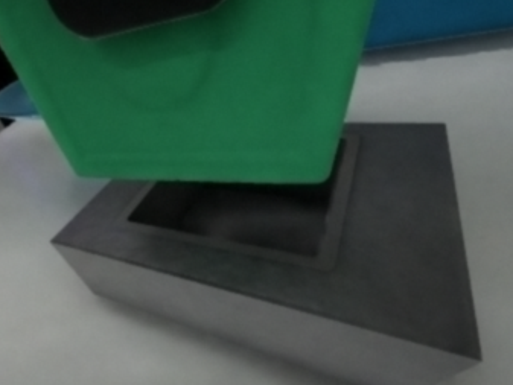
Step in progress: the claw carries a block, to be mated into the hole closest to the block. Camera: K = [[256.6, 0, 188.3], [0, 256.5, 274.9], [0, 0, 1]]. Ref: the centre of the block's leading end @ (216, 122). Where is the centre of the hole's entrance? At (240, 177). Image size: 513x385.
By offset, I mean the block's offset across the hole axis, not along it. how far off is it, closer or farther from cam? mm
closer, 7 mm
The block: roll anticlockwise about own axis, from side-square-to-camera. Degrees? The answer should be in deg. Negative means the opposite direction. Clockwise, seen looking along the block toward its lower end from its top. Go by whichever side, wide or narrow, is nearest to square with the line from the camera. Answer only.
-20
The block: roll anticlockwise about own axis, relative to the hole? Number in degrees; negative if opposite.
4
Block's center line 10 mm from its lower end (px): (210, 75)
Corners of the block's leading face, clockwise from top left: (74, 180), (165, 92), (340, 72), (327, 189)
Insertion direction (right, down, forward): [0.18, 0.61, 0.78]
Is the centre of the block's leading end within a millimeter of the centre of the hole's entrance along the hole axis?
No
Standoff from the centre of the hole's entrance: 0.021 m
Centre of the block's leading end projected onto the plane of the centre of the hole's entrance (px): (222, 192)
